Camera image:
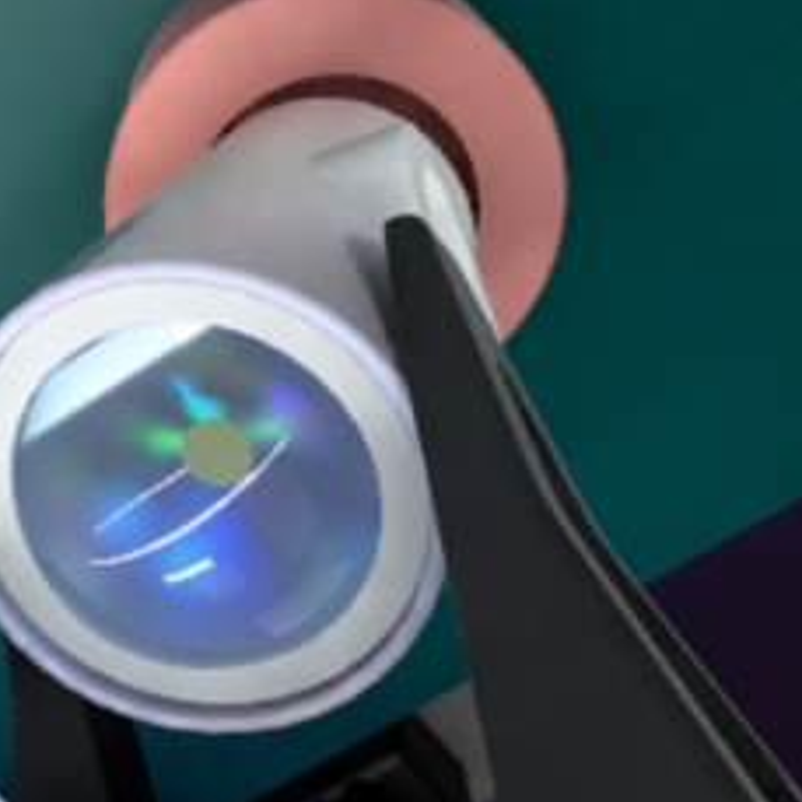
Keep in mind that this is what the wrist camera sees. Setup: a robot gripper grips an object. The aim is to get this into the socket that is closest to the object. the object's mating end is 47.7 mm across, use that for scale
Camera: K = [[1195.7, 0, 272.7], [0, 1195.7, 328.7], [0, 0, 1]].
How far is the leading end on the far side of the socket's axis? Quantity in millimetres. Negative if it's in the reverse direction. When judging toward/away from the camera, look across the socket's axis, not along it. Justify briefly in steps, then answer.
Leading end at (328, 241), socket at (336, 217)
Gap along the axis ≈ 5.9 mm
Pushed straight in, it lands at (325, 229)
Its miss has a component of 9.1 px farther from the camera
Scale that way ≈ 5.53 px/mm
Offset = 9.1 / 5.53 = 1.6 mm
Final answer: 1.6
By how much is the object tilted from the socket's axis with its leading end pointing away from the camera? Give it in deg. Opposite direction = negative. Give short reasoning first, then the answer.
Leading end at (328, 241)
50 mm back along its center line: (274, 343)
If it were straight, that would be at (355, 386)
The difference has a component of 52.3 px closer to the camera
At about 7.0 px/mm, that's 52.3 / 7.0 = 7.5 mm
Its back end leans asin(7.5 / 50) = 9° that way, so its leading end points farther from the camera
Final answer: 9
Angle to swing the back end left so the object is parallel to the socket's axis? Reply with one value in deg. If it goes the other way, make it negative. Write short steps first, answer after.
Leading end at (328, 241)
50 mm back along its center line: (274, 343)
If it were straight, that would be at (355, 386)
The difference has a component of 70.3 px left
At about 7.88 px/mm, that's 70.3 / 7.88 = 8.9 mm
Its back end leans asin(8.9 / 50) = 10° that way, so its leading end points right
Final answer: -10
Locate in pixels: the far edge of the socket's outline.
(361, 344)
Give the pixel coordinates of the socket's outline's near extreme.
(308, 77)
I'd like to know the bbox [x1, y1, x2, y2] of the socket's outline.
[191, 74, 479, 346]
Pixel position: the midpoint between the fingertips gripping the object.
(188, 311)
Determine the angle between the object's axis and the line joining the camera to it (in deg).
17
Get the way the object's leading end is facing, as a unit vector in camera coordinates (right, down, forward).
[0.18, -0.33, 0.93]
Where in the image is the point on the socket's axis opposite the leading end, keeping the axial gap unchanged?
(338, 230)
